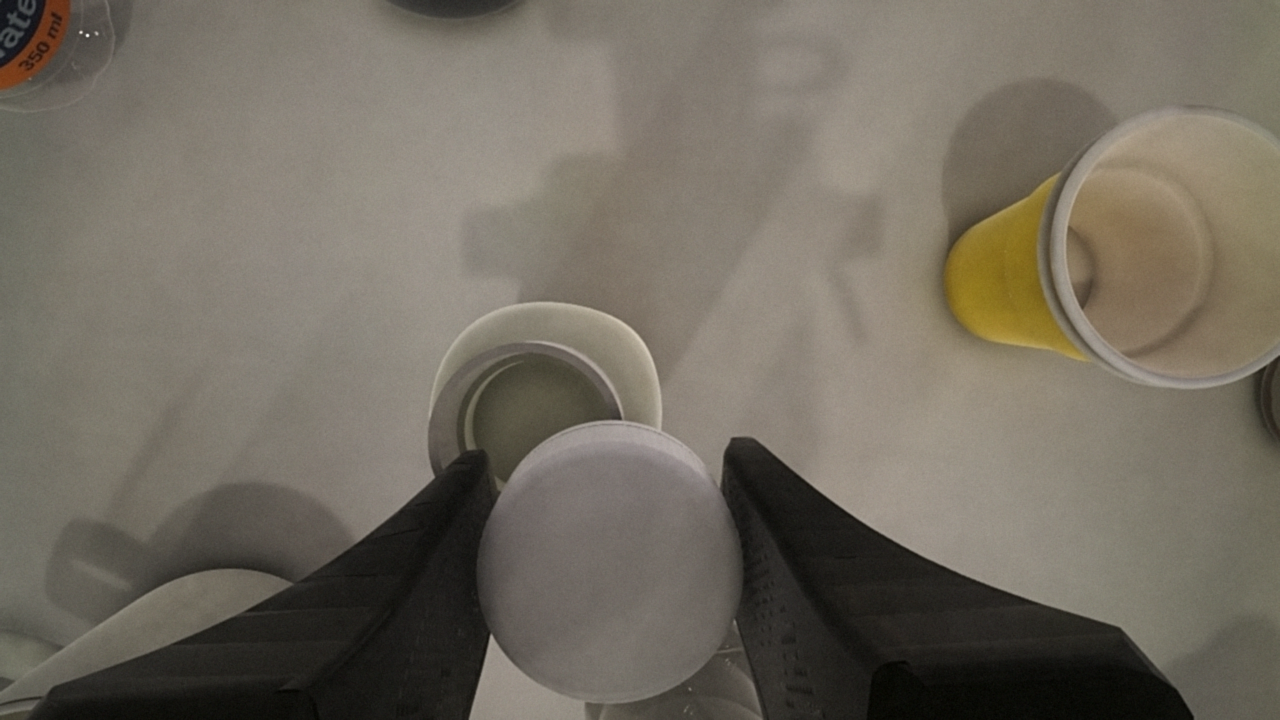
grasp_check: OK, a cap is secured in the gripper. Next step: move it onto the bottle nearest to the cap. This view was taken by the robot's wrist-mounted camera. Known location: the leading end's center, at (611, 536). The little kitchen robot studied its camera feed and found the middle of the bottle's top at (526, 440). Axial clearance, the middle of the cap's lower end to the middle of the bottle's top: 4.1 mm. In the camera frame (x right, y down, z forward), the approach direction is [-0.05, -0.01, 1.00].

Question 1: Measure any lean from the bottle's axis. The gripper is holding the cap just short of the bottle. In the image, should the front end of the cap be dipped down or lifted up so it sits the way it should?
down
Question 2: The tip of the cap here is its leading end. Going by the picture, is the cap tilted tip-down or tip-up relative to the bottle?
tip-up
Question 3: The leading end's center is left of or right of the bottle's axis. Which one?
Right
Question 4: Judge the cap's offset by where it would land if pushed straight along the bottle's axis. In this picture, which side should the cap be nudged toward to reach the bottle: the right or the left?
It should be nudged toward the left.
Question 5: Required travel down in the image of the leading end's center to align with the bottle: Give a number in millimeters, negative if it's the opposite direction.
-16
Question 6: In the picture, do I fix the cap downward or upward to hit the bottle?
Fix it upward in the picture.
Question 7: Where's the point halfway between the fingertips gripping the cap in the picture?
(610, 493)
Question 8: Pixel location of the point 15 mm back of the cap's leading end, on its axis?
(611, 570)
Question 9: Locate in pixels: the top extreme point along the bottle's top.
(526, 341)
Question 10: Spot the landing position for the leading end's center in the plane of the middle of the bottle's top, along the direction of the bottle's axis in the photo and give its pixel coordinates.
(611, 530)
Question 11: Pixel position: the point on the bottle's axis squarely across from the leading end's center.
(523, 443)
